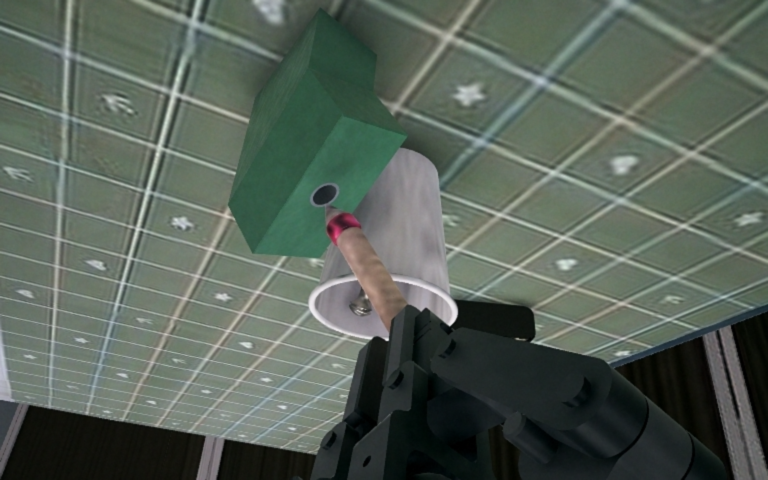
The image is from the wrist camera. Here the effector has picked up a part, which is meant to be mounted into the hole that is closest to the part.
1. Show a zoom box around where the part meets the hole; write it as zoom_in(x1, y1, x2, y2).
zoom_in(250, 170, 370, 290)
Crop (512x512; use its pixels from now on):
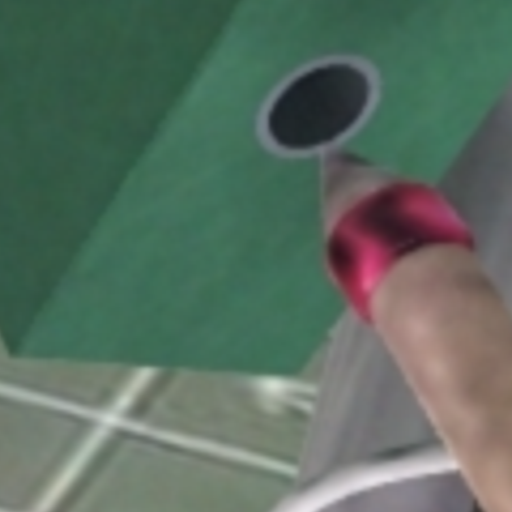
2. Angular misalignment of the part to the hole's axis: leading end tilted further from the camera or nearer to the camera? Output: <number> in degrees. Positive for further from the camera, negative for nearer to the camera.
0
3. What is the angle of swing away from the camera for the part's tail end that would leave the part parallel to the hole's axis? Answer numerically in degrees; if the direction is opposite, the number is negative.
0
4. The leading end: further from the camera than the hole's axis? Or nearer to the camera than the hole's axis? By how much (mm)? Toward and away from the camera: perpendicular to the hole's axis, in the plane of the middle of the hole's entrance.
3.7 mm nearer
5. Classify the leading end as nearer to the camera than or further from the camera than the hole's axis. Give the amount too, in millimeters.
3.7 mm nearer
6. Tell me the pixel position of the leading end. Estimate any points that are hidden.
(324, 145)
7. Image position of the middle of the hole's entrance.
(319, 107)
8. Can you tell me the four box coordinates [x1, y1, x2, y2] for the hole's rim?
[268, 64, 369, 148]
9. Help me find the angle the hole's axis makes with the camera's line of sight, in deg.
51
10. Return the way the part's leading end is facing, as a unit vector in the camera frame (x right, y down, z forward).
[-0.47, -0.70, 0.53]
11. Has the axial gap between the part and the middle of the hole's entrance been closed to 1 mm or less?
no
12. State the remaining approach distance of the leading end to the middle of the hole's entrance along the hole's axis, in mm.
7.0 mm
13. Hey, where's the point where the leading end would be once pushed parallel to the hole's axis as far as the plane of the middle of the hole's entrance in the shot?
(292, 94)
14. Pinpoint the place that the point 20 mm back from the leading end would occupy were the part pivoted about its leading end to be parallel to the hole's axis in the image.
(423, 299)
